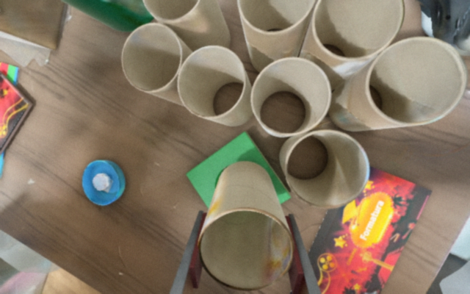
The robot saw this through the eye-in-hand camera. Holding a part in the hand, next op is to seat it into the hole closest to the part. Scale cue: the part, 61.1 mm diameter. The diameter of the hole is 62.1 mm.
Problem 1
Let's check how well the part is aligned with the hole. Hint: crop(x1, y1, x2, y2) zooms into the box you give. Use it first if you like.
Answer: crop(190, 140, 340, 290)
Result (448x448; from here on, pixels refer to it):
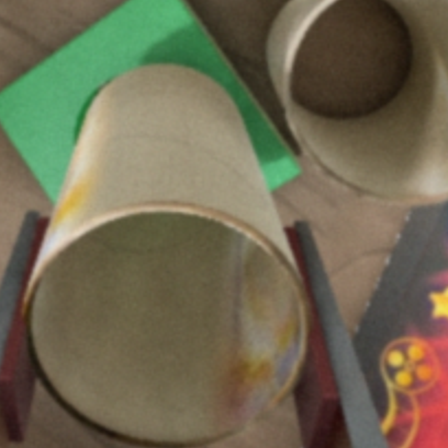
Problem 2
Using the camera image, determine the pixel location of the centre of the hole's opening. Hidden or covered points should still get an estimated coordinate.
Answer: [145, 143]
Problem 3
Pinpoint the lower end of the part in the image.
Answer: [163, 141]
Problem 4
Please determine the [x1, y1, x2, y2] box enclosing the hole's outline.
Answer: [74, 70, 219, 216]
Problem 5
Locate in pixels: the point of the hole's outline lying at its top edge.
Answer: [145, 69]
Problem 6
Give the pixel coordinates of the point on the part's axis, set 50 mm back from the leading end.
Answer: [164, 213]
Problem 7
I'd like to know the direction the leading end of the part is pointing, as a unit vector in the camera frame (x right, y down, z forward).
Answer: [0.05, -0.22, 0.98]
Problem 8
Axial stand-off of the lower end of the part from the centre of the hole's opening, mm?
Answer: Can't tell exactly at this size: about 1 to 26 mm. A closer look would settle it.
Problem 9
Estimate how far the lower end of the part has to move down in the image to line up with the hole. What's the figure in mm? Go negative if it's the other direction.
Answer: 7
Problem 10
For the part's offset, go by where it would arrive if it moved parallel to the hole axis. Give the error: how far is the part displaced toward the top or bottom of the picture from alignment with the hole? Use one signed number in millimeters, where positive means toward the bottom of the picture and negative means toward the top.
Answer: -7 mm
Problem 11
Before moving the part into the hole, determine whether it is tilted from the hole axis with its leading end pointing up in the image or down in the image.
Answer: up
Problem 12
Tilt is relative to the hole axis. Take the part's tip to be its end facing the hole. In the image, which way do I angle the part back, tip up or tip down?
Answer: Tip down
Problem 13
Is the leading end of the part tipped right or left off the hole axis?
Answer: left
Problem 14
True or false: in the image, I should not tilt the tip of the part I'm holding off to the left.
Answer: True
